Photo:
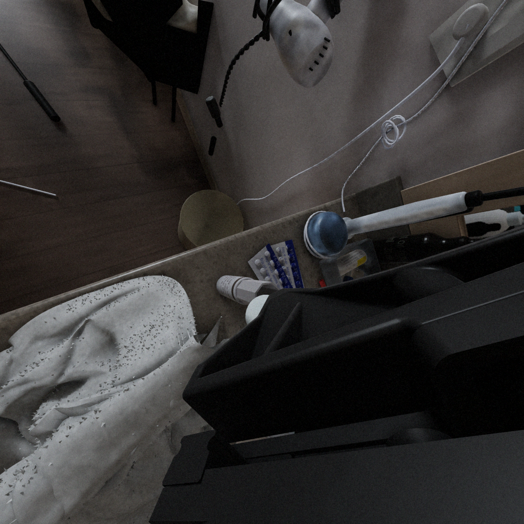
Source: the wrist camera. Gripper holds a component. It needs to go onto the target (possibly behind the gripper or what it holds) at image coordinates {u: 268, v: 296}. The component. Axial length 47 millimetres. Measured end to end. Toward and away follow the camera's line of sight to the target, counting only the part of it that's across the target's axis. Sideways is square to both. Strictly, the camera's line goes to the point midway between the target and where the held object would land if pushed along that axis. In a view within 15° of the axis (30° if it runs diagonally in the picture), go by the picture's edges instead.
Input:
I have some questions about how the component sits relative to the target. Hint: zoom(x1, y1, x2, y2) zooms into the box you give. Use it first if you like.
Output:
zoom(210, 260, 320, 370)
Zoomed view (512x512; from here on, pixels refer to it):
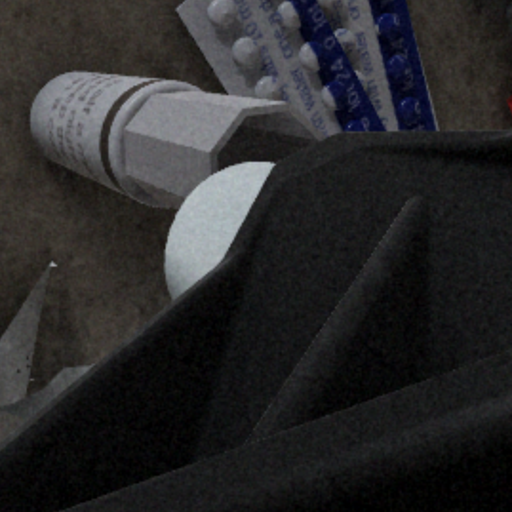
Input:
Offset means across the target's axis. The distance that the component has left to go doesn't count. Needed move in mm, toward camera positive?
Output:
-2.2 mm
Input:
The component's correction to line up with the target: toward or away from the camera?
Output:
Away
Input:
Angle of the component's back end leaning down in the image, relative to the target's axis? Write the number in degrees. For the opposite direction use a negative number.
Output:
1
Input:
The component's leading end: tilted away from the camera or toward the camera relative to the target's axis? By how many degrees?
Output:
away, 1°
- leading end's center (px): [245, 250]
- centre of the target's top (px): [271, 171]
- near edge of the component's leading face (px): [168, 224]
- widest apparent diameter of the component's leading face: 184 px
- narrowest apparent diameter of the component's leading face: 156 px
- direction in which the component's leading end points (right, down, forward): [-0.43, 0.03, 0.90]
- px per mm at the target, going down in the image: 5.8
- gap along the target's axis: 4.3 mm
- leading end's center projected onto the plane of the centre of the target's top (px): [233, 245]
